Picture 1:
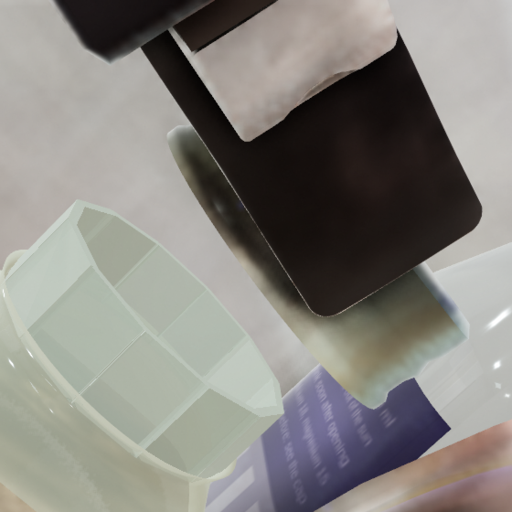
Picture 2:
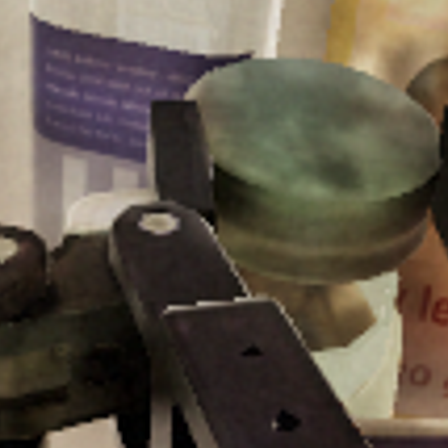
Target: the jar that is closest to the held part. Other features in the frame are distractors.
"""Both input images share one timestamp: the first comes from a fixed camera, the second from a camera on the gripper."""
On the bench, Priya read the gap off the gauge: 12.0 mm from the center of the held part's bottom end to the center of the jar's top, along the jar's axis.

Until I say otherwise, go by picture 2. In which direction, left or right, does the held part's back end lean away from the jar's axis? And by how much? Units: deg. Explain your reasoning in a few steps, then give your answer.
Leading end at (296, 197)
10 mm back along its center line: (304, 148)
If it were straight, that would be at (303, 153)
The difference has a component of 0.7 px right
At about 6.06 px/mm, that's 0.7 / 6.06 = 0.1 mm
Its back end leans asin(0.1 / 10) = 1° that way, so its leading end points left
Final answer: 1° right

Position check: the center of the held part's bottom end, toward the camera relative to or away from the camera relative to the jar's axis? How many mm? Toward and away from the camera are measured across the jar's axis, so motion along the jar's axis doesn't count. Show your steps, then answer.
Picture 2: leading end at (296, 197), jar at (284, 269)
Picture 1: leading end at (273, 269), jar at (180, 306)
Let g be the gap along the axis, d the offset away from picture 2's camera, and s the offset to the right in picture 2
s ≈ 0.1 mm
In picture 2 it looks 12.2 mm out along the axis: 0.69 g + 0.72 d = 12.2
In picture 1 it looks 5.2 mm across the axis (down is positive): 0.95 d + 0.3 s = 5.2
Solving: g = 12.0 mm, d = 5.4 mm
Final answer: 5.4 mm away

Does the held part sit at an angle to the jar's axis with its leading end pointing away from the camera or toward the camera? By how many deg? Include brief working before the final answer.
If it were straight, the held part would be seen about 48° from end-on
It's seen about 55° from end-on
Its back end leans 55 - 48 = 7° away from the camera, so its leading end points toward the camera
Final answer: 7° toward
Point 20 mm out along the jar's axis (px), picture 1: (288, 200)
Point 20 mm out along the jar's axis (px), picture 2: (298, 183)
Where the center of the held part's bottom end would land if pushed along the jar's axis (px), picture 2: (288, 247)
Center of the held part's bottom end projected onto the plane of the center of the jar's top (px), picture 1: (210, 331)
